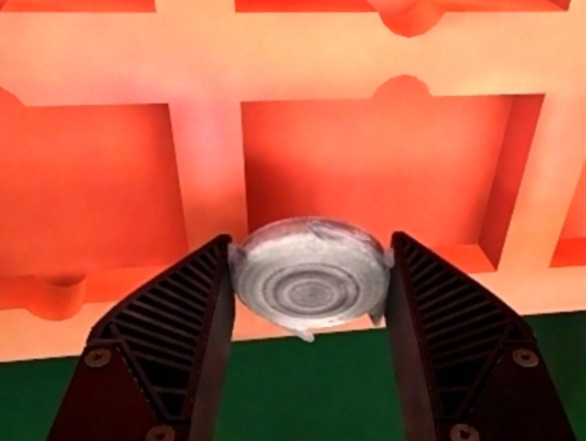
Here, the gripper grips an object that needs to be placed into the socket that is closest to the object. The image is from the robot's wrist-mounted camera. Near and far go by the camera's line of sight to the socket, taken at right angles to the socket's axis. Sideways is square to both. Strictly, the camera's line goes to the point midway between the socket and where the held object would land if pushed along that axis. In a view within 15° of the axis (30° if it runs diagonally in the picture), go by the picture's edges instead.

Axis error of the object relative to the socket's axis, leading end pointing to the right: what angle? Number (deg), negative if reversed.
14

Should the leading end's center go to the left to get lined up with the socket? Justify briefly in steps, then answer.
Leading end at (310, 263), socket at (386, 197)
Gap along the axis ≈ 14.1 mm
Pushed straight in, it lands at (302, 234)
Its miss has a component of 92.0 px to the left
Scale that way ≈ 3.49 px/mm
Offset = 92.0 / 3.49 = 26.4 mm
Answer: No

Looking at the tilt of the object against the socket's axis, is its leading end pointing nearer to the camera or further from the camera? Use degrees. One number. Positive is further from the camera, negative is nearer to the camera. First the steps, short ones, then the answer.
Leading end at (310, 263)
10 mm back along its center line: (310, 293)
If it were straight, that would be at (317, 286)
The difference has a component of 5.5 px further from the camera
At about 2.93 px/mm, that's 5.5 / 2.93 = 1.9 mm
Its rear end leans asin(1.9 / 10) = 11° that way, so its leading end points nearer to the camera
Answer: -11

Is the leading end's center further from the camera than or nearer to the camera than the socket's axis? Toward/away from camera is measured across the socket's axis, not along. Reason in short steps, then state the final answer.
Leading end at (310, 263), socket at (386, 197)
Gap along the axis ≈ 14.1 mm
Pushed straight in, it lands at (302, 234)
Its miss has a component of 2.5 px further from the camera
Scale that way ≈ 2.85 px/mm
Offset = 2.5 / 2.85 = 0.9 mm
Answer: Further

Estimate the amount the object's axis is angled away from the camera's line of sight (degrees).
52 degrees

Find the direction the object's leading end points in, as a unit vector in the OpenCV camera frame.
[0.00, -0.79, 0.61]

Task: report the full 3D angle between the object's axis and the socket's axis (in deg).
18 degrees

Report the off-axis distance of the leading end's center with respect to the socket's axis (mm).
26.4 mm
